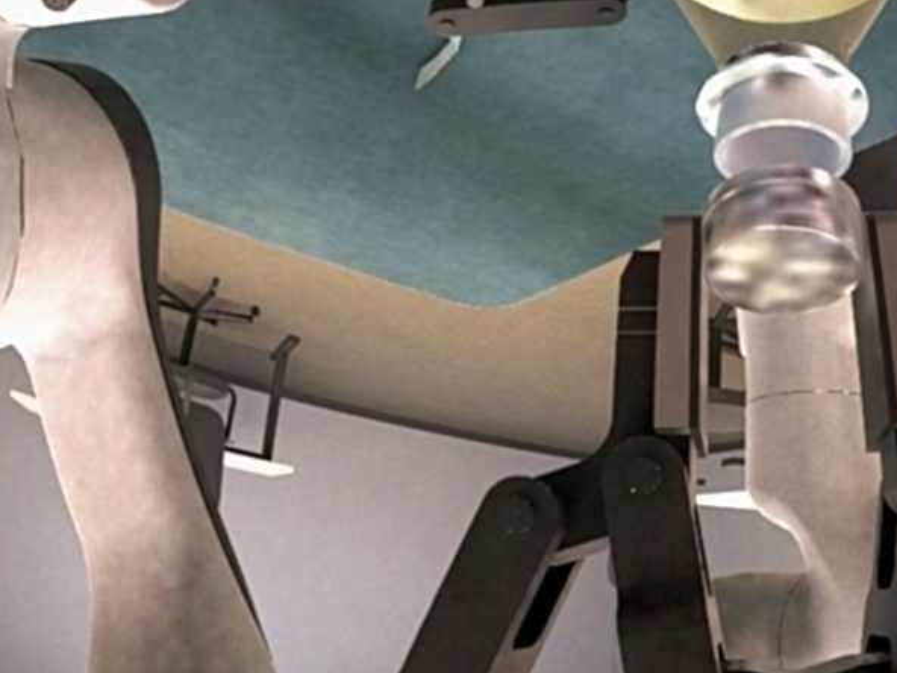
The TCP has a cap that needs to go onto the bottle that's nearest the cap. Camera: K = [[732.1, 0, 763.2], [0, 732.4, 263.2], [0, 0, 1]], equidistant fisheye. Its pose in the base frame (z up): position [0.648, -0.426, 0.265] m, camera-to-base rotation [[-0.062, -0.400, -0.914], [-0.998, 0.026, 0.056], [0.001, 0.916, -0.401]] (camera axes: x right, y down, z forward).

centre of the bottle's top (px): (782, 160)
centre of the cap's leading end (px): (781, 218)
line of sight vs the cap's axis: 50°
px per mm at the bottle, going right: 5.6
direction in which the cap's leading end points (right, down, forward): [-0.03, -0.81, 0.59]
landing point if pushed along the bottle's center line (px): (780, 167)
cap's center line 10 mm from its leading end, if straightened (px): (781, 270)

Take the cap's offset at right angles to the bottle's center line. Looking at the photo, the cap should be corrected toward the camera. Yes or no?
Yes

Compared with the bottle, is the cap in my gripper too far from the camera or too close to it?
It's too far from the camera.

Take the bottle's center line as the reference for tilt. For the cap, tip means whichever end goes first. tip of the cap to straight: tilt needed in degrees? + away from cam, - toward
-12°

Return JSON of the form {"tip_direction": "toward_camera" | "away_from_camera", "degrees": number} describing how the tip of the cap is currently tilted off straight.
{"tip_direction": "away_from_camera", "degrees": 12}

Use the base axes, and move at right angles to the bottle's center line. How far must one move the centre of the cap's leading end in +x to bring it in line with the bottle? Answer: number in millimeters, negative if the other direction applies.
3

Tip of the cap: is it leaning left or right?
Left.

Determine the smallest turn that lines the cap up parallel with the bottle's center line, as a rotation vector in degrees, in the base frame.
[-2, -12, 0]

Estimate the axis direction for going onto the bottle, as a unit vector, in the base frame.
[0.00, 0.00, -1.00]
